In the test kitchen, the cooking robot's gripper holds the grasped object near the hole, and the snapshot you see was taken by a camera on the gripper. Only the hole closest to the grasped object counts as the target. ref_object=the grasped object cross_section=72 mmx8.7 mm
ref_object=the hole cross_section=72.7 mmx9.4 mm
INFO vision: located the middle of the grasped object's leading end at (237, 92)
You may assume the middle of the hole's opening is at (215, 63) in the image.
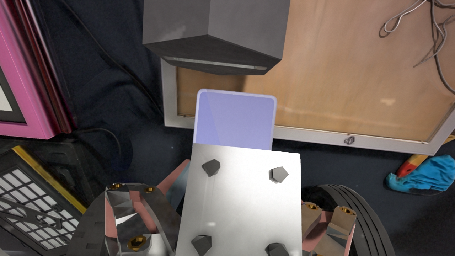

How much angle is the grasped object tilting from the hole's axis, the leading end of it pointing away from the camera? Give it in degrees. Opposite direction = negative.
3
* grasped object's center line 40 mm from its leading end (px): (233, 135)
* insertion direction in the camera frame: [0.10, -0.99, -0.13]
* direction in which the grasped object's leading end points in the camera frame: [0.10, -0.99, -0.07]
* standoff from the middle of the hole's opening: 22.9 mm
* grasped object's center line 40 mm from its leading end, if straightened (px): (232, 135)
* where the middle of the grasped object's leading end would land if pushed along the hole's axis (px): (240, 66)
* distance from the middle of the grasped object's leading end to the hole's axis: 22.3 mm
